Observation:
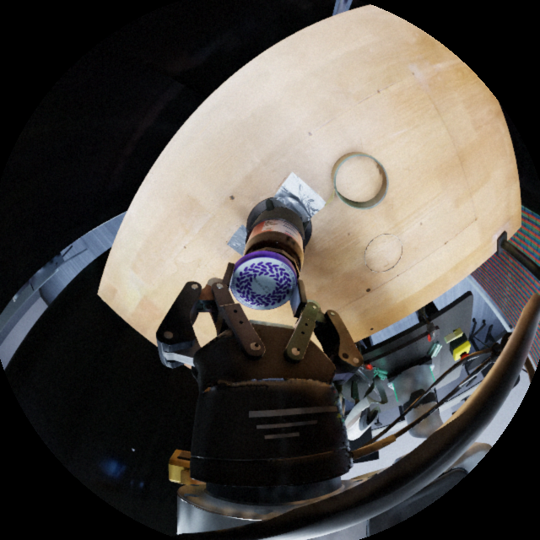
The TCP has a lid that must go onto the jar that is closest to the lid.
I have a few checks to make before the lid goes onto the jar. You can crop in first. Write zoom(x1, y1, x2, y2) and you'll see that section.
zoom(200, 200, 330, 330)
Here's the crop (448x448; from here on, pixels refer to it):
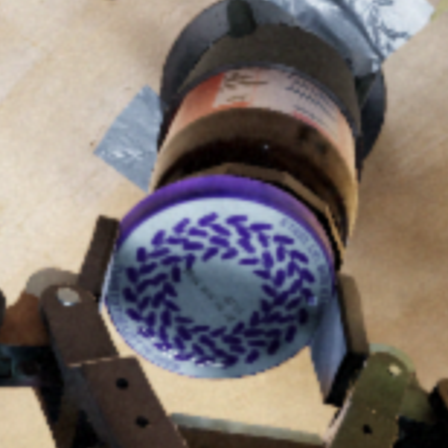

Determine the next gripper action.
Swing the lid's tail end 8.5° left and 2.3° farther from the camera, pivoting on its leading end. Shift the lid 6 mm right and 1 mm closer to the camera. Then push it straight on.
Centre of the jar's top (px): [240, 263]
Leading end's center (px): [218, 278]
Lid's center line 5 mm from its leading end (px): [218, 288]
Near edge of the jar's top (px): [259, 175]
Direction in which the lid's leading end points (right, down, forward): [-0.05, -0.54, 0.84]
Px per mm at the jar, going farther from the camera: 2.7
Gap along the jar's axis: 8 mm
